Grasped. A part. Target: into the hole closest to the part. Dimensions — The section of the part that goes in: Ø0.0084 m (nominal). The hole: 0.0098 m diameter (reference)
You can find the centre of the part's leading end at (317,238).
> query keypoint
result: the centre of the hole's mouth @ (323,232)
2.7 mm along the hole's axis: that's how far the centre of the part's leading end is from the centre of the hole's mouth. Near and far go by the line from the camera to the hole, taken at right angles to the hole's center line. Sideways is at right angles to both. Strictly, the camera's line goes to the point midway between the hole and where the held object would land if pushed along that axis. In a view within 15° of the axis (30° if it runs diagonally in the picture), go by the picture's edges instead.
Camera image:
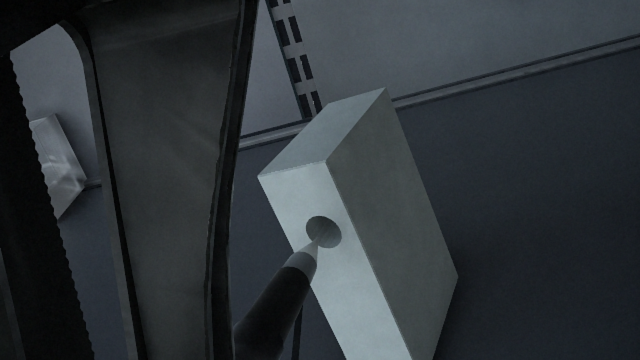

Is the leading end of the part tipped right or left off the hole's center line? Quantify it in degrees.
2 degrees left

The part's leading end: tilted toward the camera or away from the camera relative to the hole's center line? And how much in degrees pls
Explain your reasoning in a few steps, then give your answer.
If it were straight, the part would be seen about 43° from end-on
It's seen about 28° from end-on
Its rear end leans 43 - 28 = 15° toward the camera, so its leading end points away from the camera
Final answer: 15 degrees away
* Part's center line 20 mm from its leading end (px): (296,275)
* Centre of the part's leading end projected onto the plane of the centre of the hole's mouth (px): (322,232)
